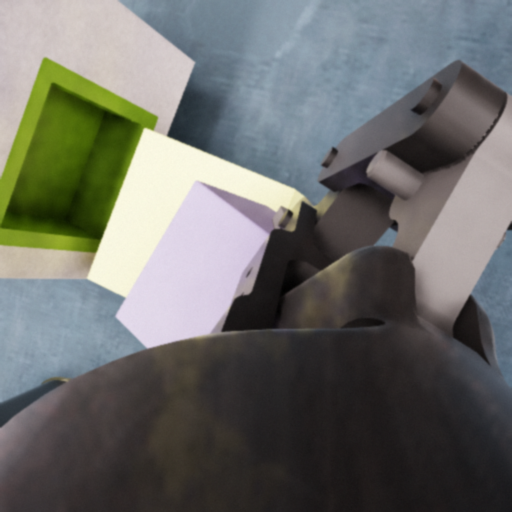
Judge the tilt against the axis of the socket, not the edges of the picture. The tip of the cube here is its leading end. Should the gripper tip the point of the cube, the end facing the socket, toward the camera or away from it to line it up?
Toward the camera

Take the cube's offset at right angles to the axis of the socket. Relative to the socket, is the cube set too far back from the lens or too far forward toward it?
Too far forward toward the lens, 4.8 mm.

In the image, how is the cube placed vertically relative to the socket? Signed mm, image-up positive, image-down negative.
-8.7 mm

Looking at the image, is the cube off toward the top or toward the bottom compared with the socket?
It's off toward the bottom of the image.

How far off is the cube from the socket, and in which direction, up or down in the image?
8.7 mm down

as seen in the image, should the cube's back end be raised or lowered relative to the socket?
it should be raised.

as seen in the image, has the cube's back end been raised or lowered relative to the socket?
it's been lowered.
